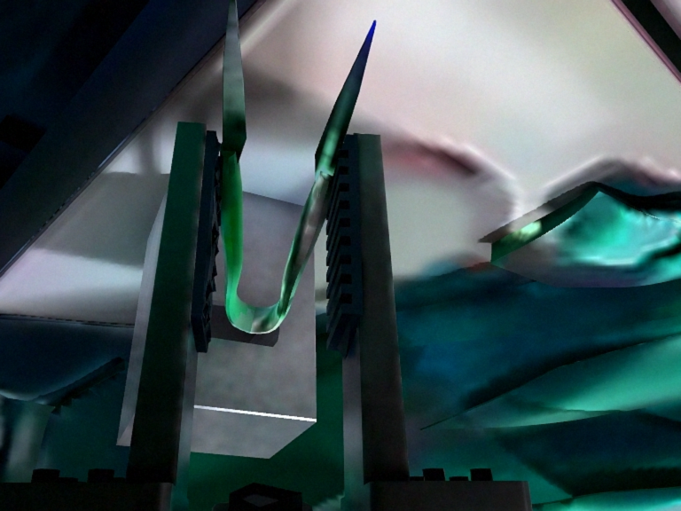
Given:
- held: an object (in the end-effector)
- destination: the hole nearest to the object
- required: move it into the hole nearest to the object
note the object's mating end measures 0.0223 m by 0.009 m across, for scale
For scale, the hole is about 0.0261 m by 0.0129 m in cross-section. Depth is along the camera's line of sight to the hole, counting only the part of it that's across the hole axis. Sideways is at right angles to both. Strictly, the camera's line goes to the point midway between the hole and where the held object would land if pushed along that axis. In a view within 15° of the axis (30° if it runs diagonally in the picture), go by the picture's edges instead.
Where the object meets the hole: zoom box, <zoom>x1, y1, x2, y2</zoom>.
<zoom>170, 120, 470, 420</zoom>
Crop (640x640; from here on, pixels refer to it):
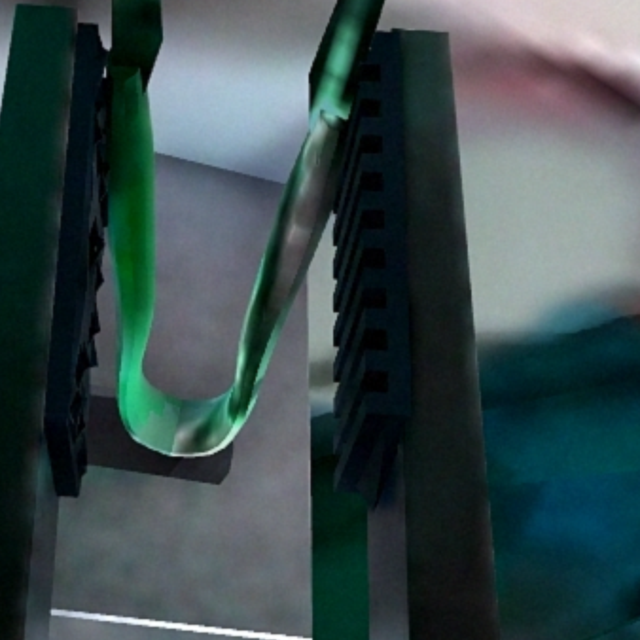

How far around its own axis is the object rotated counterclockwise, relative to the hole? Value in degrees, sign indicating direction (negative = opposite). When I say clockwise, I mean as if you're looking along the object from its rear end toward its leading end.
-7.7

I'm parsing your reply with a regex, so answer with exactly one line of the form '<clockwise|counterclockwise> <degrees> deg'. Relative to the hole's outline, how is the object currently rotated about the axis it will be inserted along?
clockwise 7.7 deg

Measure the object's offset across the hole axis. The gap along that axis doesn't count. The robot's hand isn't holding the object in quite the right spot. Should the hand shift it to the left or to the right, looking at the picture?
It should shift it to the left.

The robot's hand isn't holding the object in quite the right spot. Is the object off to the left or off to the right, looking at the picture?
It's off to the right.

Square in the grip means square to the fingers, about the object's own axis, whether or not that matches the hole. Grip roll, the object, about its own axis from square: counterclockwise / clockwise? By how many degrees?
Clockwise, 7.4 degrees

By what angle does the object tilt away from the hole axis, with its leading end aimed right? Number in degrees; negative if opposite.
13.2

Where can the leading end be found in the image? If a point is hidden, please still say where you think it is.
[178, 432]

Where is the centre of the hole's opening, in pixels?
[149, 433]

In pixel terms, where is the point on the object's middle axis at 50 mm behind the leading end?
[209, 229]

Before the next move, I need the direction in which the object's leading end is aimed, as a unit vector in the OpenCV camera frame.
[-0.18, 0.56, 0.81]

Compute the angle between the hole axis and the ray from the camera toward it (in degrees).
30.6 degrees

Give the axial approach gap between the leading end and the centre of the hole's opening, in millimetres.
2.3 mm

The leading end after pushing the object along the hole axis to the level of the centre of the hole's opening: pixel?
[173, 438]

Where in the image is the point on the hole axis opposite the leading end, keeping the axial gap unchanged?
[154, 427]

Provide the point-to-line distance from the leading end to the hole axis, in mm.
3.6 mm
